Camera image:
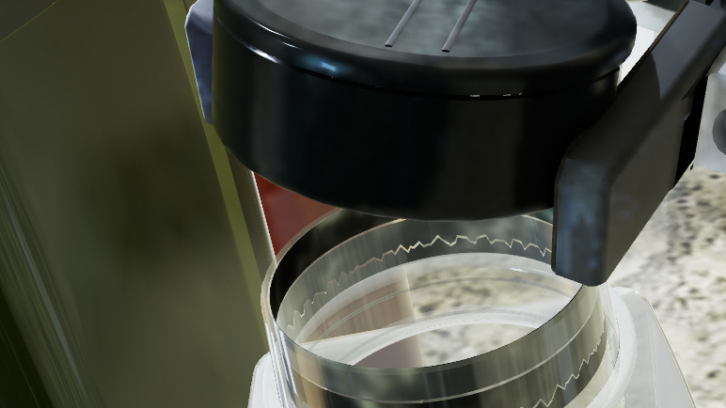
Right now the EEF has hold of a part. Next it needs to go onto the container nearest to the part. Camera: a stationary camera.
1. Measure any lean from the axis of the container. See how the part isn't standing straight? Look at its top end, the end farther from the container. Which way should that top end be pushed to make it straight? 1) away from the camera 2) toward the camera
2

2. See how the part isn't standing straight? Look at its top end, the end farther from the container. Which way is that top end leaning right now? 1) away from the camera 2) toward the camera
1

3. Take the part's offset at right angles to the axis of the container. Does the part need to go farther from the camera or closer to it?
Closer to the camera, by 8 mm.

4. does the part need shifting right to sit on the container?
no

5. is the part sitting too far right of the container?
yes

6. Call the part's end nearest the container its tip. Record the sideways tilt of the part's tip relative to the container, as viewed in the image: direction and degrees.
Left, 15°
